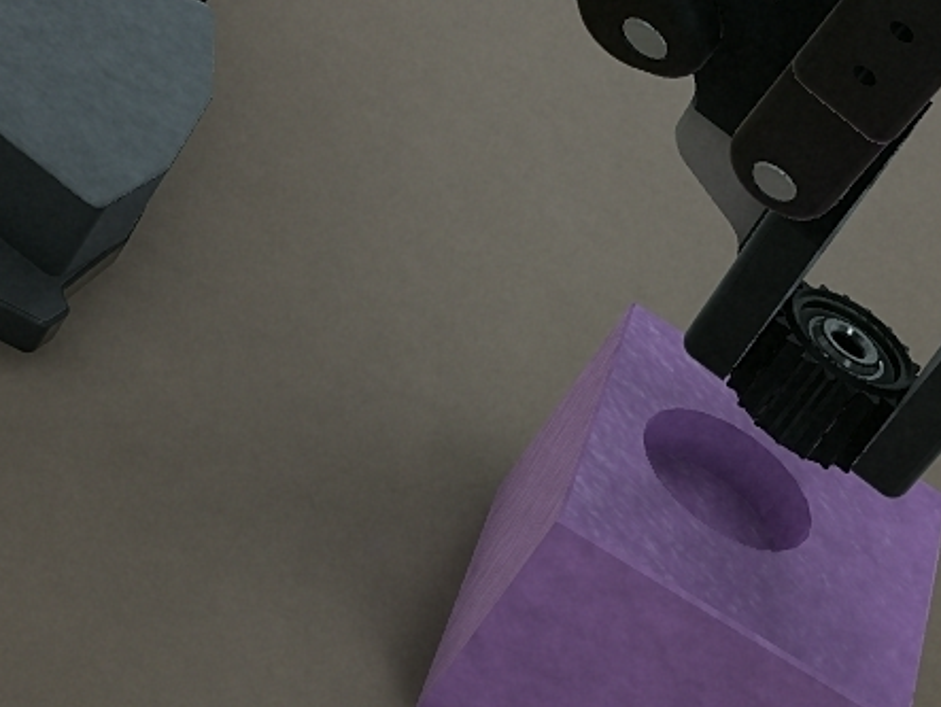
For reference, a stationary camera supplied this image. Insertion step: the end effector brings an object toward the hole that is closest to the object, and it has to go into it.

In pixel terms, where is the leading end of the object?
(795, 413)
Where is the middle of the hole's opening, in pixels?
(727, 478)
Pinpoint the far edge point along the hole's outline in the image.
(757, 440)
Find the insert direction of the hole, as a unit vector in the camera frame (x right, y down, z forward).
[-0.53, 0.72, 0.45]
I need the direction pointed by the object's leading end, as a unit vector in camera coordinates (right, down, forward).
[-0.54, 0.72, 0.43]
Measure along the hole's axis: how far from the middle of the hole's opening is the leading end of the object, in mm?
11.7 mm
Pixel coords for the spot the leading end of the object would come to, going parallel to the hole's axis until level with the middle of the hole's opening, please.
(739, 487)
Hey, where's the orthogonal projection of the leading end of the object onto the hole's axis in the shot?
(784, 405)
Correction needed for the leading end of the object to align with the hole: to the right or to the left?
left
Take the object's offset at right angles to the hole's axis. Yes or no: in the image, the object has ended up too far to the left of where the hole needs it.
No
